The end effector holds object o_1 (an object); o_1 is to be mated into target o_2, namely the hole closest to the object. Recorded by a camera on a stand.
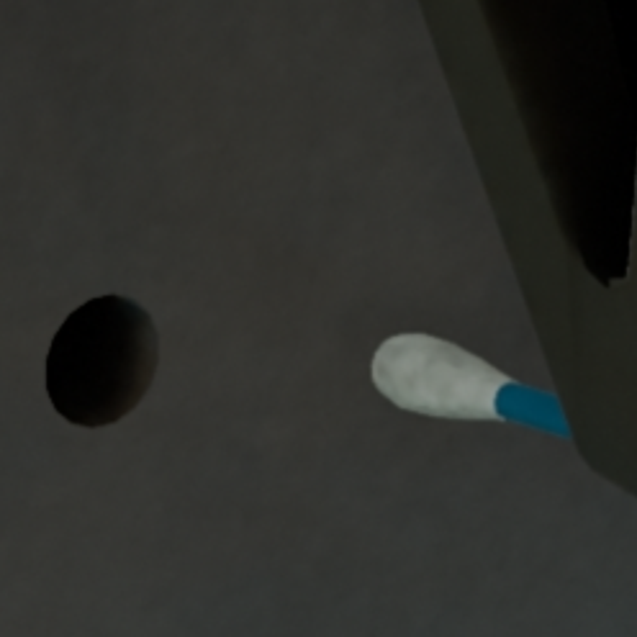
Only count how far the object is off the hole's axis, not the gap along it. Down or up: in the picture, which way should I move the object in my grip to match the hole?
down

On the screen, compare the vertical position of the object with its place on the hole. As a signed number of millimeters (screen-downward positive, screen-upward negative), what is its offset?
-7.4 mm

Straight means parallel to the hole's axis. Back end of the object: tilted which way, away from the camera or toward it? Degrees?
Toward the camera, 10°

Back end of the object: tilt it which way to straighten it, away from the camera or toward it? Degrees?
Away from the camera, 10°

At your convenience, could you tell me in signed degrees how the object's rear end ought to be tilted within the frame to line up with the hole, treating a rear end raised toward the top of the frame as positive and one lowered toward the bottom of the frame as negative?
-3°

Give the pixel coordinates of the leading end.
x=388, y=363

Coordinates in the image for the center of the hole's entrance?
x=102, y=361

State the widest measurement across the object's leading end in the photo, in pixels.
64 px

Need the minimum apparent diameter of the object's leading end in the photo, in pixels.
54 px

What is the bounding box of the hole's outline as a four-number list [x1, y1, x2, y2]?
[45, 295, 158, 427]

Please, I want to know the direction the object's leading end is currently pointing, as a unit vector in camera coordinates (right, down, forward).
[-0.50, -0.15, 0.85]

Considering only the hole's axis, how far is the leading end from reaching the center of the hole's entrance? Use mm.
26.8 mm

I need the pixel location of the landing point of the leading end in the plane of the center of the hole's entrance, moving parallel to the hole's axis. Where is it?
x=140, y=255
